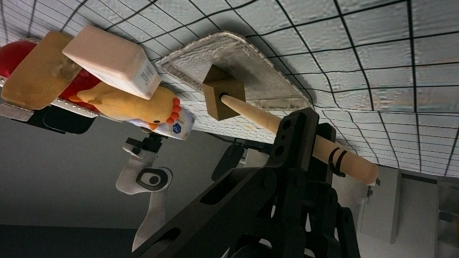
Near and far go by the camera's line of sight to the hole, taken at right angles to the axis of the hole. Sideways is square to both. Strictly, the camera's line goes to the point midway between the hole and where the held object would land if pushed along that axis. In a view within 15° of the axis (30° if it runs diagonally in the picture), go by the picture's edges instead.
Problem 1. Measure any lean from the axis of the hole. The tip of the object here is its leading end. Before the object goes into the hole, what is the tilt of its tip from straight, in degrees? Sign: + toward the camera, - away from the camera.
-9°
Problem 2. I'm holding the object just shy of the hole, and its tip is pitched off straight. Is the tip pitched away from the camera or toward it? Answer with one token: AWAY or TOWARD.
AWAY
